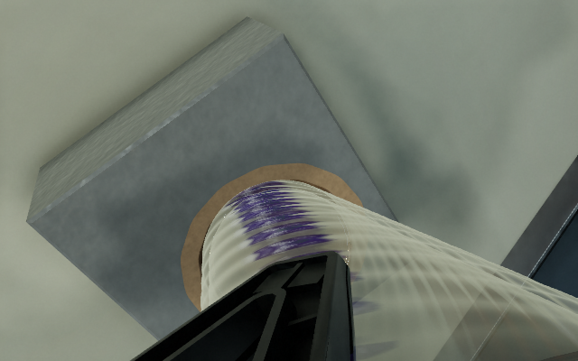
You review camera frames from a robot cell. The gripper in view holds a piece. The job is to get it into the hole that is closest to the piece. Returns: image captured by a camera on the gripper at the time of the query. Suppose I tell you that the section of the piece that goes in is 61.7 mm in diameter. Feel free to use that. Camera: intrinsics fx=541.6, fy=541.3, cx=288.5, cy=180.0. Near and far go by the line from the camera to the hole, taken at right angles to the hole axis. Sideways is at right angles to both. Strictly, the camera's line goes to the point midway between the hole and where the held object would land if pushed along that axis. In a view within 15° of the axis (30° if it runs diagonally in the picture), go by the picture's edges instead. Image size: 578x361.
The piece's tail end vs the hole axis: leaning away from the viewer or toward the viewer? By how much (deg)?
Toward, 11.8°
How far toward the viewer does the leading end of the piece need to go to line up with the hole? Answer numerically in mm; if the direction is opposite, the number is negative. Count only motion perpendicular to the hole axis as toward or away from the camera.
-4
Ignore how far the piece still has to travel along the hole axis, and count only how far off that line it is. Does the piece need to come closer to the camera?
No.
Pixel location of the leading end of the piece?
(278, 253)
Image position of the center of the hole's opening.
(279, 254)
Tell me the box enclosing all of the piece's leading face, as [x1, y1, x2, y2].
[202, 179, 350, 323]
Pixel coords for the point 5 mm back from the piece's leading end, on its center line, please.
(281, 258)
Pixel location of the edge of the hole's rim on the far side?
(311, 308)
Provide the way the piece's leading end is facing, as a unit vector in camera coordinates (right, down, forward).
[-0.23, -0.20, 0.95]
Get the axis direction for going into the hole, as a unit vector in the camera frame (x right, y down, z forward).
[-0.31, -0.38, 0.87]
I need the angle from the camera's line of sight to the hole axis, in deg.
35.1°
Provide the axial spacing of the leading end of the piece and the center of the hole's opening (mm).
6 mm
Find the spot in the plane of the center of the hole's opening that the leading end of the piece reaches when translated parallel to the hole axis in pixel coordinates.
(274, 246)
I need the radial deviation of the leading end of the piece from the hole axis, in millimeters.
4 mm
